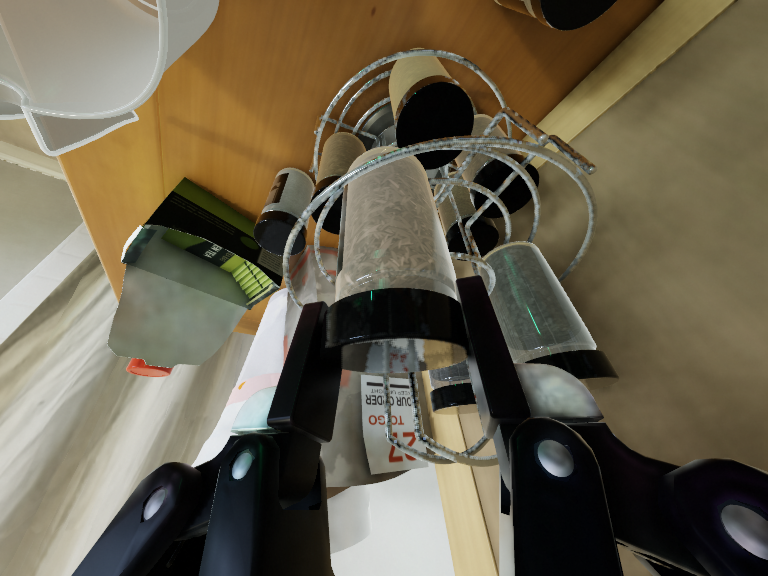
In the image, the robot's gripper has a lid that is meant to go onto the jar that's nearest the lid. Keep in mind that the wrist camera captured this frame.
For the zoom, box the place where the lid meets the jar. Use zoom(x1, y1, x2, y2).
zoom(220, 170, 500, 450)
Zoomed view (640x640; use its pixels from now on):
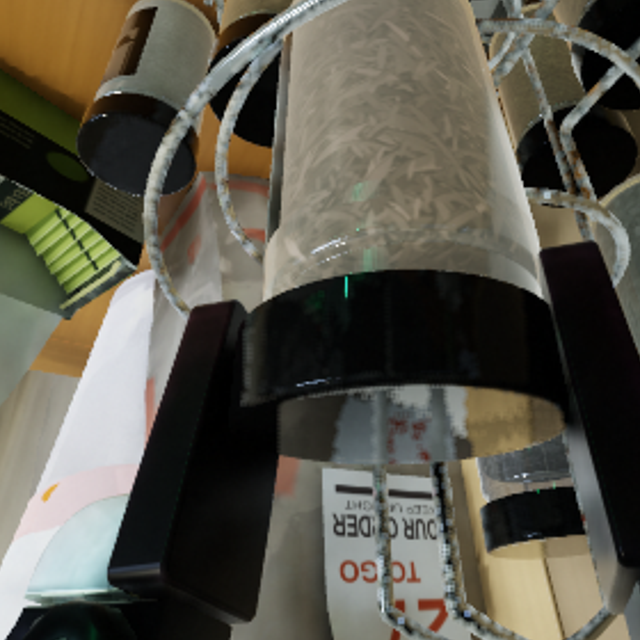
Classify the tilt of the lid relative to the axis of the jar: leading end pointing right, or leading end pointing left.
Right
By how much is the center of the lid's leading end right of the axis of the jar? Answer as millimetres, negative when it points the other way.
-1.7
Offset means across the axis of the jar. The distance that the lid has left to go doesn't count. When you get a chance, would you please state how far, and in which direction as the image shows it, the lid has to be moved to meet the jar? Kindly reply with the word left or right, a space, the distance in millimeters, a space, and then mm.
right 1.7 mm
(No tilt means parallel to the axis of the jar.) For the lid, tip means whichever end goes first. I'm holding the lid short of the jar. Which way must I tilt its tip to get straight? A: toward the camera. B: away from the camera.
B
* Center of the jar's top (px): (406, 322)
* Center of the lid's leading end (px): (397, 345)
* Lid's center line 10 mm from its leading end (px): (400, 414)
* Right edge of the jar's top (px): (549, 309)
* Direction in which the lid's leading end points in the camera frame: [-0.02, -0.87, 0.49]
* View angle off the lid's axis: 68°
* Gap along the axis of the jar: 3.5 mm
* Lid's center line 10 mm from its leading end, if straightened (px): (403, 411)
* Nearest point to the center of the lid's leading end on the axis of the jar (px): (408, 343)
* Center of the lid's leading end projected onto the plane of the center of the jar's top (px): (395, 324)
